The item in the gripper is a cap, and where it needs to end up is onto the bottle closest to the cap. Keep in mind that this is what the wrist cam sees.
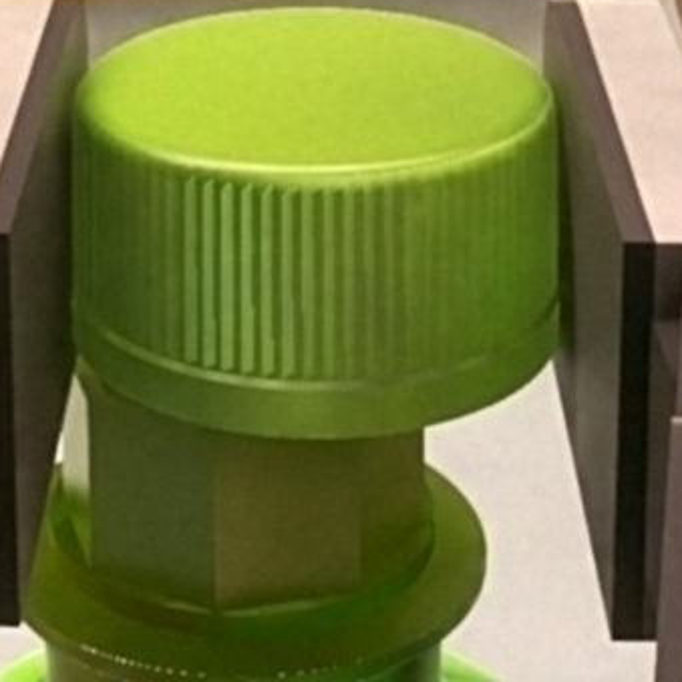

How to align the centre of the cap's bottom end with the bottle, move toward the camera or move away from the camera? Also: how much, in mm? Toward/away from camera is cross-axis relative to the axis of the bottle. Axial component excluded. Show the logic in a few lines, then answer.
Bottom at [314, 321], bottle at [240, 347]
Gap along the axis ≈ 7.9 mm
Pushed straight on, it lands at [314, 438]
Its miss has a component of 90.2 px toward the camera
Scale that way ≈ 7.32 px/mm
Offset = 90.2 / 7.32 = 12.3 mm
=> Away, 12.3 mm

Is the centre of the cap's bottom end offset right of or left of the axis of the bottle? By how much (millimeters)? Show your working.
Bottom at [314, 321], bottle at [240, 347]
Gap along the axis ≈ 7.9 mm
Pushed straight on, it lands at [314, 438]
Its miss has a component of 73.2 px right
Scale that way ≈ 15.31 px/mm
Offset = 73.2 / 15.31 = 4.8 mm
=> Right, 4.8 mm

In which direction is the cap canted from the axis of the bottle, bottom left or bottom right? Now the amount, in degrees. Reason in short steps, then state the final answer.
Bottom at [314, 321]
10 mm back along its center line: [313, 169]
If it were straight, that would be at [314, 169]
The difference has a component of 0.5 px left
At about 16.27 px/mm, that's 0.5 / 16.27 = 0.0 mm
Its top leans asin(0.0 / 10) = 0° that way
=> 0°

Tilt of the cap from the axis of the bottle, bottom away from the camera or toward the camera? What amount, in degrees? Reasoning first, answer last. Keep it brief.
Bottom at [314, 321]
10 mm back along its center line: [313, 169]
If it were straight, that would be at [314, 169]
The difference has a component of 0.5 px away from the camera
At about 6.34 px/mm, that's 0.5 / 6.34 = 0.1 mm
Its top leans asin(0.1 / 10) = 1° that way, so its bottom points toward the camera
=> Toward, 1°

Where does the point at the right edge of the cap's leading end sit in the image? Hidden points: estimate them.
[557, 321]

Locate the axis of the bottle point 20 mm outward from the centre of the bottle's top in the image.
[238, 67]

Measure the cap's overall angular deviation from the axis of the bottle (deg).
0°

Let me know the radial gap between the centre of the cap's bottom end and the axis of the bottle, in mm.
13.2 mm
